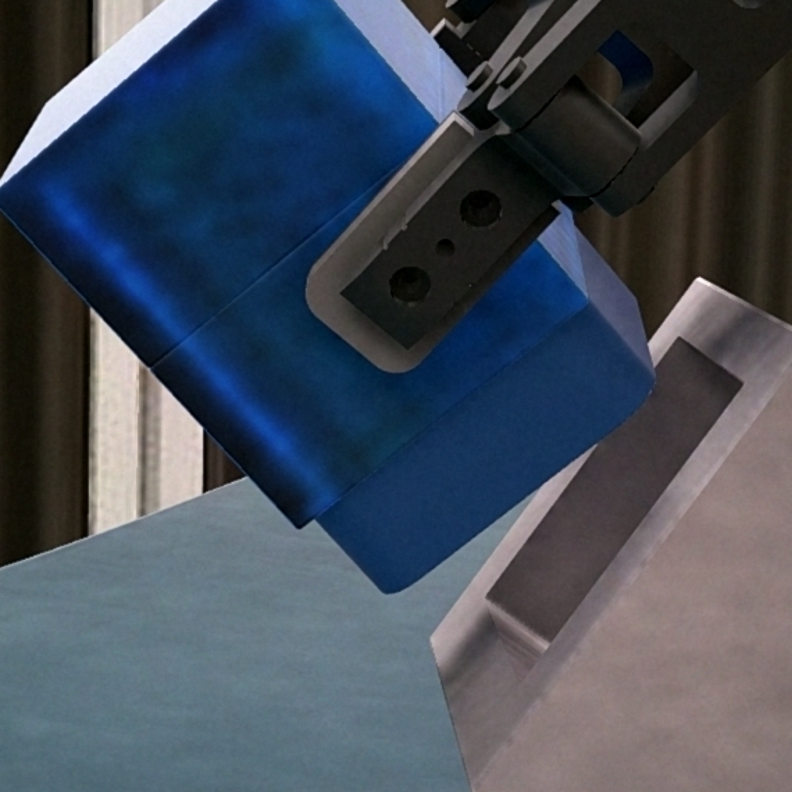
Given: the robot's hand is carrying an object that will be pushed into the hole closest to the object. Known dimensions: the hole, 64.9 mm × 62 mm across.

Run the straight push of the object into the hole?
No. Tilt the object's tail end 12° down in the image and 7° away from the camera, pivoting on its leading end. Twist it 11° counterclockwise, as seen from its tail end. Move the object 0.10 cm up in the image. Then guide it straight in.

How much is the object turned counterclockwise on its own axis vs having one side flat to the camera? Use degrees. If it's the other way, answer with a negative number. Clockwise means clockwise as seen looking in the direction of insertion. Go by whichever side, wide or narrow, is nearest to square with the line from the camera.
-12
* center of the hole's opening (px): [604, 498]
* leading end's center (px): [515, 441]
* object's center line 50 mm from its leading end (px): [328, 230]
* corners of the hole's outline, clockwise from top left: [678, 335], [745, 382], [519, 685], [484, 597]
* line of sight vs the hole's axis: 77°
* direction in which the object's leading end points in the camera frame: [0.64, 0.72, 0.28]

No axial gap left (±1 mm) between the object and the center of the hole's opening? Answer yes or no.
no
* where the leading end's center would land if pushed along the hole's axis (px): [600, 502]
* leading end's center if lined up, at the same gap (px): [518, 436]
